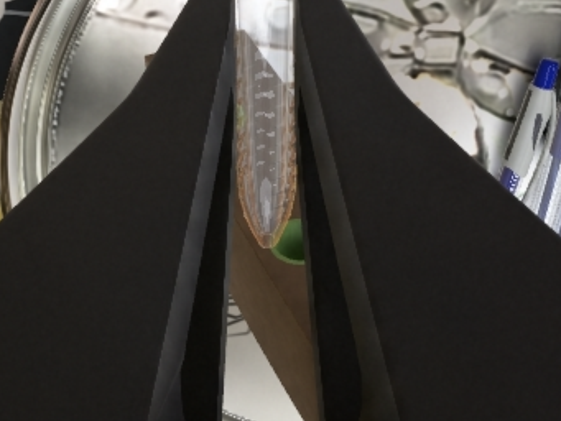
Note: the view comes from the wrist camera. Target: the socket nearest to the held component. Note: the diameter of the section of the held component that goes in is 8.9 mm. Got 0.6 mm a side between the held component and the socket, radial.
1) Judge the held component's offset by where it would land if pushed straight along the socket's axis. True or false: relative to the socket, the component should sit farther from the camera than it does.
True

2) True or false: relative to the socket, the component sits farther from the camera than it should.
False

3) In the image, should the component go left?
No

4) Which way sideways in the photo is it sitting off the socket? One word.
left

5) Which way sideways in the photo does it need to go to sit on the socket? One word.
right

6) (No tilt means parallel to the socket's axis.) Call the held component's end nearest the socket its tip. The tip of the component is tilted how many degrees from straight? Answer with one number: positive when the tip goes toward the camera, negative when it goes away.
-13°
